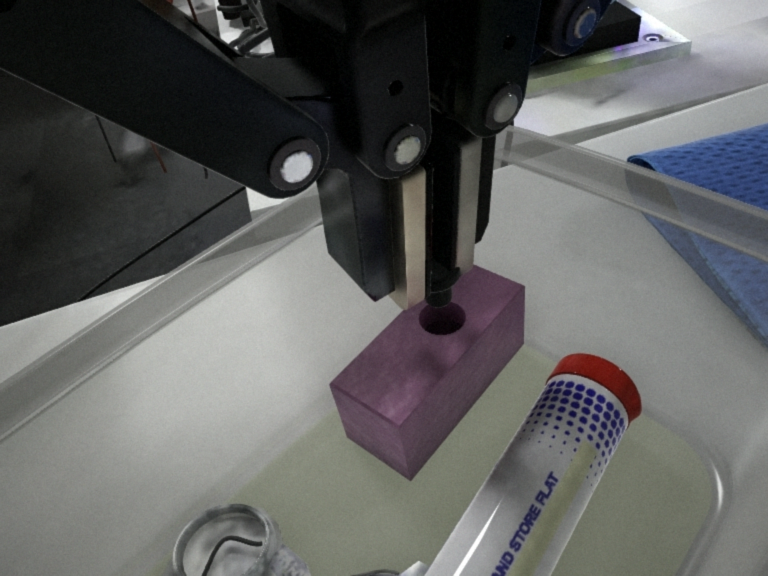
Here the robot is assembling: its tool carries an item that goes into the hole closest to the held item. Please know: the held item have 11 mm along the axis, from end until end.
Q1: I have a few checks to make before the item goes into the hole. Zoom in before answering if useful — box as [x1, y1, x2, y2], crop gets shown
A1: [380, 240, 560, 420]
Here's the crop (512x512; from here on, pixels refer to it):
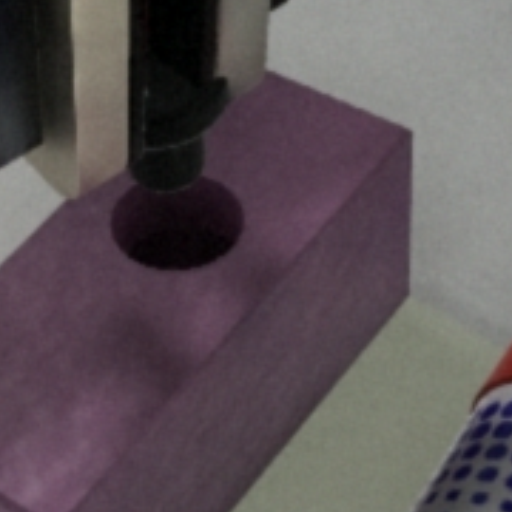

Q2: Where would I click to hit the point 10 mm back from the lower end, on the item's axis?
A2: (154, 78)

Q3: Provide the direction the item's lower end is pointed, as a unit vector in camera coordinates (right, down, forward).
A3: [0.16, 0.67, 0.73]

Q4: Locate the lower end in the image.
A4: (167, 168)

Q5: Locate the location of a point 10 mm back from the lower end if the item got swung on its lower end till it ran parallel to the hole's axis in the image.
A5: (156, 73)

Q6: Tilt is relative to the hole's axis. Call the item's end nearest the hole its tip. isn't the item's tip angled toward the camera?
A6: no

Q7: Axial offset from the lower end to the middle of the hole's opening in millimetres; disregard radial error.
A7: 9.8 mm

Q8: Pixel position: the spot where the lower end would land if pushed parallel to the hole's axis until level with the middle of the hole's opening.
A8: (177, 252)

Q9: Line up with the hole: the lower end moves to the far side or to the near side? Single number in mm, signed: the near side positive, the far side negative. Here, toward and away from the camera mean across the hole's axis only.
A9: -3.5

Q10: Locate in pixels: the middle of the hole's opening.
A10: (177, 219)
